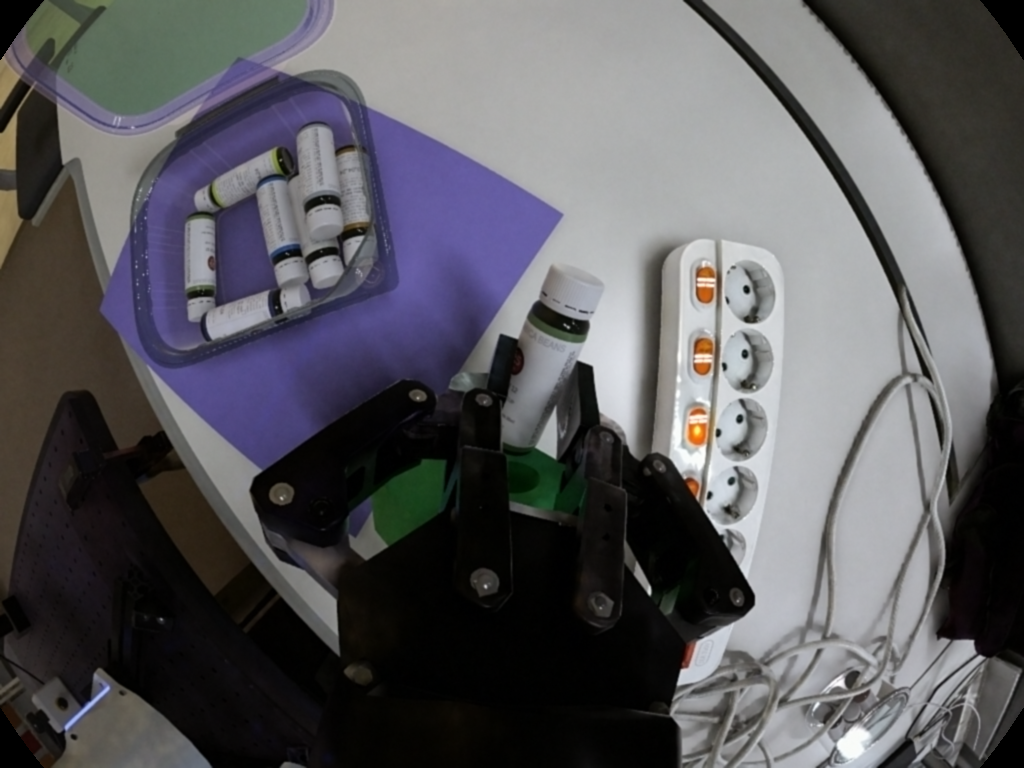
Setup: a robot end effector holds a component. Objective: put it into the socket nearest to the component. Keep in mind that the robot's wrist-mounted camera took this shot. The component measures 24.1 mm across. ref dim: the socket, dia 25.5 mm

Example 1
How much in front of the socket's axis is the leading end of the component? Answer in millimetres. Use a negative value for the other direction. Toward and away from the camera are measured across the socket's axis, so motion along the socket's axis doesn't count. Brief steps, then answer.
Leading end at [508, 440], socket at [510, 476]
Gap along the axis ≈ 11.6 mm
Pushed straight in, it lands at [506, 463]
Its miss has a component of 12.9 px away from the viewer
Scale that way ≈ 1.19 px/mm
Offset = 12.9 / 1.19 = 10.8 mm
=> -10.8
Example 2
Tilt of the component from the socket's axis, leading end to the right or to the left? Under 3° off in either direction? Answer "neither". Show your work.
Leading end at [508, 440]
50 mm back along its center line: [550, 342]
If it were straight, that would be at [517, 329]
The difference has a component of 33.0 px to the right
At about 2.56 px/mm, that's 33.0 / 2.56 = 12.9 mm
Its back end leans asin(12.9 / 50) = 15° that way, so its leading end points to the left
=> left
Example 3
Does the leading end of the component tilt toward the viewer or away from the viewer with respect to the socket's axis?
away
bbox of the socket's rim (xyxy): [481, 461, 540, 493]
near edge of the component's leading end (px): [506, 456]
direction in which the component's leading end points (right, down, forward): [-0.32, 0.82, 0.48]
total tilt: 17°
